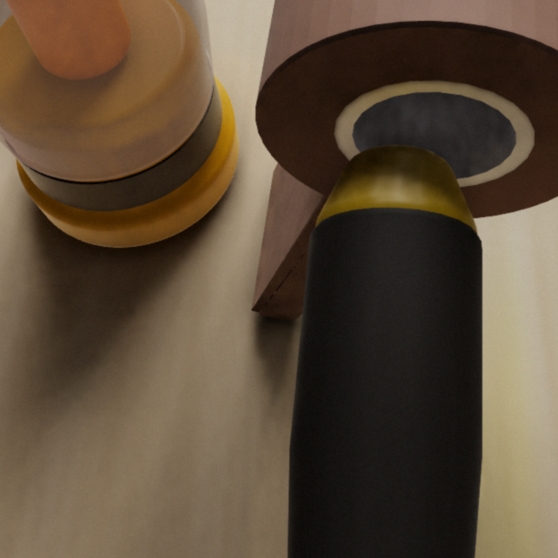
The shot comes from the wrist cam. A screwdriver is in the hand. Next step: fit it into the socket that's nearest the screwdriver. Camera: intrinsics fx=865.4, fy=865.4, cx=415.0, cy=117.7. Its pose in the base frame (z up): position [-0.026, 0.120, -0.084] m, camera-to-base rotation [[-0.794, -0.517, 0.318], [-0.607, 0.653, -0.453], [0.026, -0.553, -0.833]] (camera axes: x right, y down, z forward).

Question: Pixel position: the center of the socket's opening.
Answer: [434, 139]

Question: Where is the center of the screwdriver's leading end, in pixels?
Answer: [400, 156]

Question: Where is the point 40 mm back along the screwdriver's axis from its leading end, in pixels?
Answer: [385, 460]

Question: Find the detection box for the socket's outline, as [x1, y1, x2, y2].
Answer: [352, 92, 515, 180]

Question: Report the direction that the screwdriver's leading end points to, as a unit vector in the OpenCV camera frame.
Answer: [0.04, -0.89, 0.45]

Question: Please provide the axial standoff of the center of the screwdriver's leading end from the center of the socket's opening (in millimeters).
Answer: 5.3 mm

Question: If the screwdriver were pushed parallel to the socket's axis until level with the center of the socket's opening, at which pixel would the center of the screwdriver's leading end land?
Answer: [402, 125]

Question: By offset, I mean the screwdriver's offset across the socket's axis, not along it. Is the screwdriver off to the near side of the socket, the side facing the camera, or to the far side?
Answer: near

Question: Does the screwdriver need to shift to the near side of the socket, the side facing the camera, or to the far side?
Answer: far

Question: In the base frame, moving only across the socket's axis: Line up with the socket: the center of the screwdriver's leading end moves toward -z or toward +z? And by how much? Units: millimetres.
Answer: -z, 3.3 mm

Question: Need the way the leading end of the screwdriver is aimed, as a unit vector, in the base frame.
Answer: [0.58, -0.81, 0.11]

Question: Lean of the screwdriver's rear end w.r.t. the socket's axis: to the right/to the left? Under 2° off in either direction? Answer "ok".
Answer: ok

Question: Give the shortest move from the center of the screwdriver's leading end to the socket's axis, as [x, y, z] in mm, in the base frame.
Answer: [-3.9, -2.7, -3.3]

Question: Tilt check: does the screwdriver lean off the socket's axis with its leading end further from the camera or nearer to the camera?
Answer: Nearer

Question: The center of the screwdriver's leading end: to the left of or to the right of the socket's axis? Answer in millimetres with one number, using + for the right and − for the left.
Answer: -4.8

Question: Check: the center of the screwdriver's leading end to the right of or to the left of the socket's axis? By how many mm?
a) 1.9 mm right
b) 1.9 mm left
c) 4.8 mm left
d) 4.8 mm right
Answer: c

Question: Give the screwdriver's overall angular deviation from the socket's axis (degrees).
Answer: 7°
